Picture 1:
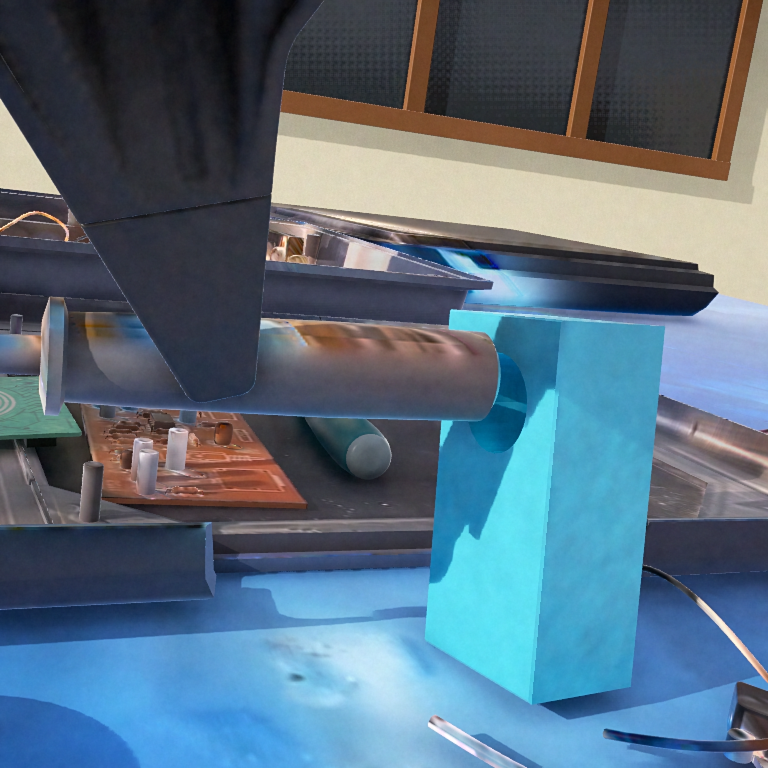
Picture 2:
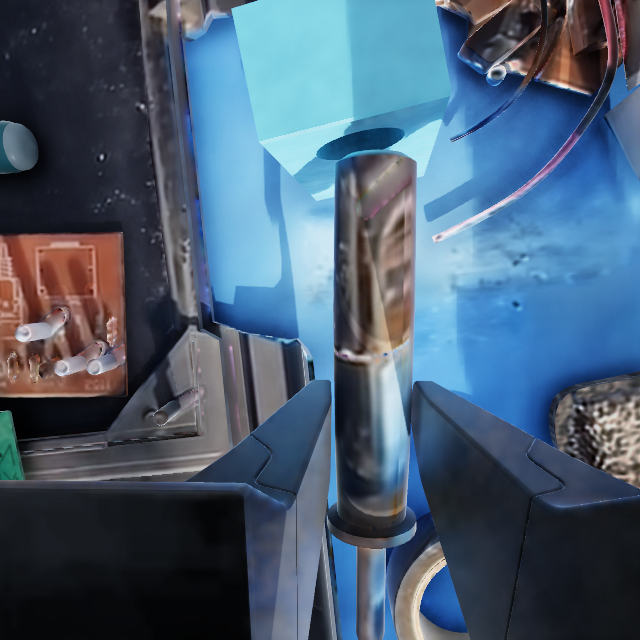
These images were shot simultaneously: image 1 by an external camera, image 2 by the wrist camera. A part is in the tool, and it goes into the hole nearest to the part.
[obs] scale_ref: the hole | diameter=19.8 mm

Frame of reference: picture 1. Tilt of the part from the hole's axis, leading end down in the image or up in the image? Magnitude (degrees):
down, 1.5 deg
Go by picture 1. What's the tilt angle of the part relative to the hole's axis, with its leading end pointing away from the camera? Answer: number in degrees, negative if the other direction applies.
-11.7
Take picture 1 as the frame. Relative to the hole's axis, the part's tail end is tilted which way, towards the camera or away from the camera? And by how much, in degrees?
away, 11.7 deg
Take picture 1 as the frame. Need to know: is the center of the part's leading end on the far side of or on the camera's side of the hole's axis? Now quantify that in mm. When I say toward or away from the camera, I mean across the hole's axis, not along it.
camera's side, 3.3 mm
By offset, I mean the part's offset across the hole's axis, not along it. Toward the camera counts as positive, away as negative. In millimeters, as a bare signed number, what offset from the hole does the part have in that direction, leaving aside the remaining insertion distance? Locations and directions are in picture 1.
3.3
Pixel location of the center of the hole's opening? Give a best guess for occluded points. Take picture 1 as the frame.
(495,402)
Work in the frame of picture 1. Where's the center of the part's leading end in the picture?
(486,376)
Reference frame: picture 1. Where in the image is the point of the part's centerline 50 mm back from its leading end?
(227,364)
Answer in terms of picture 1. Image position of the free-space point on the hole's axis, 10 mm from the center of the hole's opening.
(453,402)
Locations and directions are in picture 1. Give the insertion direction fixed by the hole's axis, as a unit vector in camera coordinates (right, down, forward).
[0.86, 0.02, 0.51]
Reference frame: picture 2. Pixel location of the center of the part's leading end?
(375,157)
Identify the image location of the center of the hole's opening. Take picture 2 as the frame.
(360,145)
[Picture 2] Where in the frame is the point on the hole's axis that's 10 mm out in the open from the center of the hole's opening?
(368,189)
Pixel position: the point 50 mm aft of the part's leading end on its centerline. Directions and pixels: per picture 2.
(372,391)
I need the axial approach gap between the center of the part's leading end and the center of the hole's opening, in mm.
4.7 mm
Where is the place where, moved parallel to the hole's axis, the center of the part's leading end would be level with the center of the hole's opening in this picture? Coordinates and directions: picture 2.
(371,135)
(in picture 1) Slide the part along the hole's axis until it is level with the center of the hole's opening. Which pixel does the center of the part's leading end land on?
(505,377)
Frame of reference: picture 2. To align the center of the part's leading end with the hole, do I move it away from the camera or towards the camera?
away
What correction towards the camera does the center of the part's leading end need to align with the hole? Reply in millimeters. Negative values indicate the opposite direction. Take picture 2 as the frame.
-5.4
